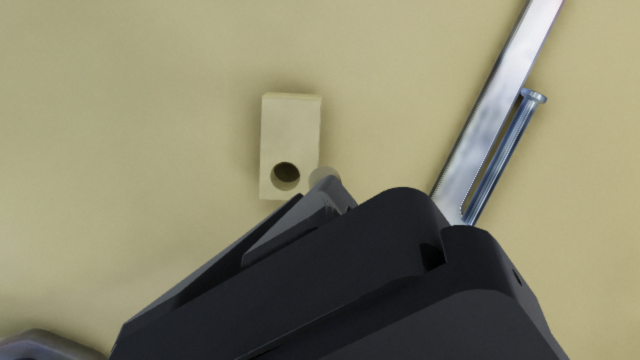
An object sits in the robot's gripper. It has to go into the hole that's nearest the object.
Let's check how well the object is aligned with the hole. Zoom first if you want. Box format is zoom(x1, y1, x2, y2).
zoom(250, 90, 450, 290)
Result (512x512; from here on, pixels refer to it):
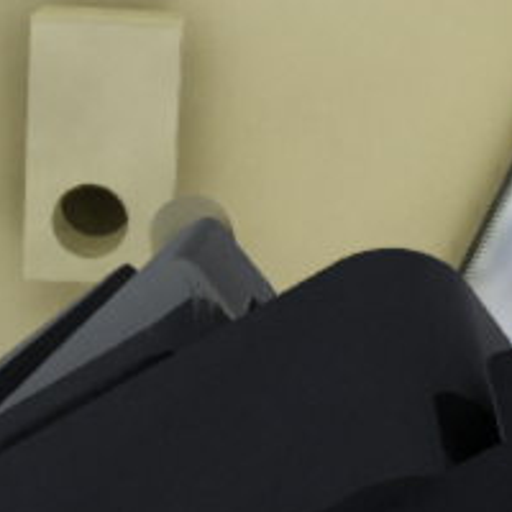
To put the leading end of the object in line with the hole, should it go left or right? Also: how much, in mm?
left, 15.7 mm
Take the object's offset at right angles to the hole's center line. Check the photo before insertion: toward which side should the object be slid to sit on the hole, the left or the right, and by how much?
The left, 15.7 mm
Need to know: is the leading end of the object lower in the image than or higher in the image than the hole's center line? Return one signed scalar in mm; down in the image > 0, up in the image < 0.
-5.2
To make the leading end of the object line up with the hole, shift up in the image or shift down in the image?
down
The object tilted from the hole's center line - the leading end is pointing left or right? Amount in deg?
Unclear from this view: somewhere between 16° left and 20° right. I'd look again from closer, or from another side.
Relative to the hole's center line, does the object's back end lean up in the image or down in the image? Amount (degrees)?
Can't tell exactly from this view: probably between 18° up and 18° down. I'd look again from closer, or from another side.
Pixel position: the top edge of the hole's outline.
(89, 183)
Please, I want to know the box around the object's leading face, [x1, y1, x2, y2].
[149, 193, 231, 268]
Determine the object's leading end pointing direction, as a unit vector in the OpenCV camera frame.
[-0.08, -0.44, 0.89]
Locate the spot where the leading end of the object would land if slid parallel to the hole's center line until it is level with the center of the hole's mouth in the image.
(191, 189)
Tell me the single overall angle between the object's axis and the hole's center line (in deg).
14°
